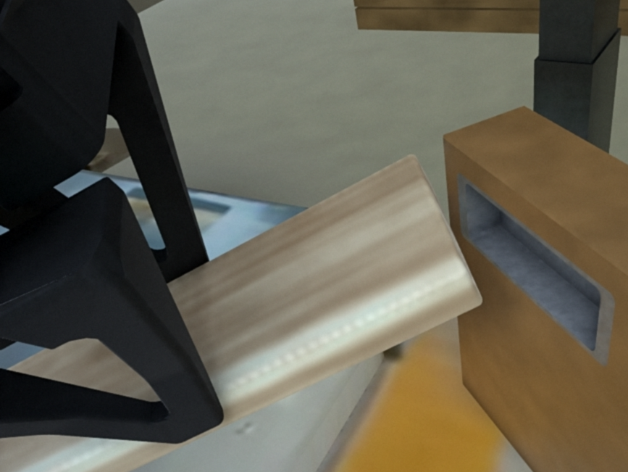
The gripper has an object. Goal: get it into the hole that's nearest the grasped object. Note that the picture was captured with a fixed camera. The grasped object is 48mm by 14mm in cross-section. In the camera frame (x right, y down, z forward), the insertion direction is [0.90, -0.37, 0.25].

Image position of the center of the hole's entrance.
[524, 260]

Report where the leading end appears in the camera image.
[446, 222]

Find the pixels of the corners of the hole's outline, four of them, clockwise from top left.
[464, 181], [601, 291], [594, 354], [468, 237]

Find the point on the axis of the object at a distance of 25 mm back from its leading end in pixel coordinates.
[360, 265]

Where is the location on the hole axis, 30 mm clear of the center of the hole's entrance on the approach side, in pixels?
[413, 307]

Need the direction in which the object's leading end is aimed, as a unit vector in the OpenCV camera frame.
[0.88, -0.44, -0.18]

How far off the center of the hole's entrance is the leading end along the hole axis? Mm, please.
10 mm

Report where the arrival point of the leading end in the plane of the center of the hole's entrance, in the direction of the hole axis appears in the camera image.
[479, 209]

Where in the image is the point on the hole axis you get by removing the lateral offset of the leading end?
[489, 274]

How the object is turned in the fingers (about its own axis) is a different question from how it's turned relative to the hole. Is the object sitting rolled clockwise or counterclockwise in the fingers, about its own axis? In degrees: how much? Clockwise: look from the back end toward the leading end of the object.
1.2° counterclockwise

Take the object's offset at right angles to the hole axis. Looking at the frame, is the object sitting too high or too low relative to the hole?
Too high

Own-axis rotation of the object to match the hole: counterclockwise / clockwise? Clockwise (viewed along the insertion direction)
counterclockwise

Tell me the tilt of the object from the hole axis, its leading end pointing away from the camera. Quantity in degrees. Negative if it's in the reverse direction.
-24.8

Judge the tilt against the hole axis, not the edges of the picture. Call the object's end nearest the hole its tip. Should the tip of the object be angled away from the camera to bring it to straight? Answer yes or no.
yes

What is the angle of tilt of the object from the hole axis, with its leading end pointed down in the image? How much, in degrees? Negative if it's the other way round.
-3.9

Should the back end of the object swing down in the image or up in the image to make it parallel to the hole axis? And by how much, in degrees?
3.9° up

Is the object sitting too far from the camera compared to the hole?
Yes

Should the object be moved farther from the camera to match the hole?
No

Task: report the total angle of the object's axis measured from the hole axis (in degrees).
25.1
